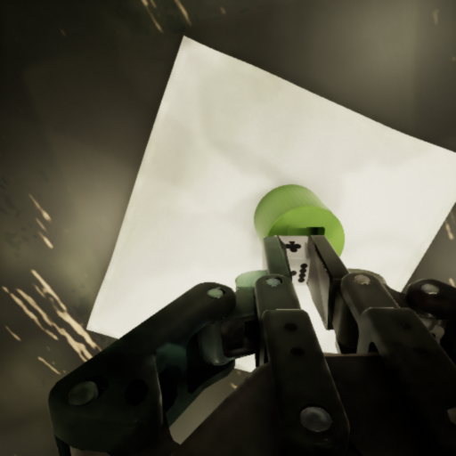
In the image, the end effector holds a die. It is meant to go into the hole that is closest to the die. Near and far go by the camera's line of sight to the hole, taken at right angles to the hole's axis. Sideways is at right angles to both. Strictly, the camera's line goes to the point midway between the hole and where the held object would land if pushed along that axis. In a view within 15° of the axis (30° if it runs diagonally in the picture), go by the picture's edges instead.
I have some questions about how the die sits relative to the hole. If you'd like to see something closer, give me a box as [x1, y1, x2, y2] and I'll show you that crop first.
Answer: [240, 170, 370, 300]
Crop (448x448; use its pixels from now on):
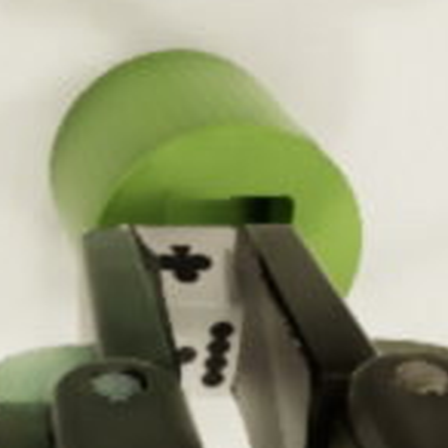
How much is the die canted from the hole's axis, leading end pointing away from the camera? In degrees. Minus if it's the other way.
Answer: -11
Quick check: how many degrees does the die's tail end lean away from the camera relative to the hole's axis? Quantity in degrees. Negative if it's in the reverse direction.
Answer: +11
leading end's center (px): (167, 270)
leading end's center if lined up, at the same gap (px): (231, 268)
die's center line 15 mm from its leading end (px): (184, 351)
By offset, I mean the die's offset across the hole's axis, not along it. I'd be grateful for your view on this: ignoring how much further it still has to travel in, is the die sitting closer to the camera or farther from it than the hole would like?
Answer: closer
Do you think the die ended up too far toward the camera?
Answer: Yes
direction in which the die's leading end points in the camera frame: [-0.02, -0.62, 0.79]
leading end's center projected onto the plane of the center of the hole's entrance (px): (162, 260)
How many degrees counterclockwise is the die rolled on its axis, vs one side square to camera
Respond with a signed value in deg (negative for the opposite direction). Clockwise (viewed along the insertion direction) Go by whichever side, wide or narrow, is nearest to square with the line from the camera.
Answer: -15
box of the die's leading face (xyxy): [102, 222, 236, 315]
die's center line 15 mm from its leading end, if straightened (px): (195, 324)
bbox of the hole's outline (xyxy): [158, 195, 295, 319]
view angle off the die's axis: 42°
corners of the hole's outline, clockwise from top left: (165, 200), (295, 195), (283, 313), (158, 319)
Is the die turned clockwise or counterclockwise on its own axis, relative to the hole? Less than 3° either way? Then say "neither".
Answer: neither
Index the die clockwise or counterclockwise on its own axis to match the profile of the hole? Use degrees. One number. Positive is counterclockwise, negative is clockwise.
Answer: +1
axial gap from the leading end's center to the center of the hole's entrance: 2.9 mm
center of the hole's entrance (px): (226, 258)
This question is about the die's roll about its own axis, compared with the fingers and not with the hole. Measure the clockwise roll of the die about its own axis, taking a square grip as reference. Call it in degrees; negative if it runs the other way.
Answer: +1
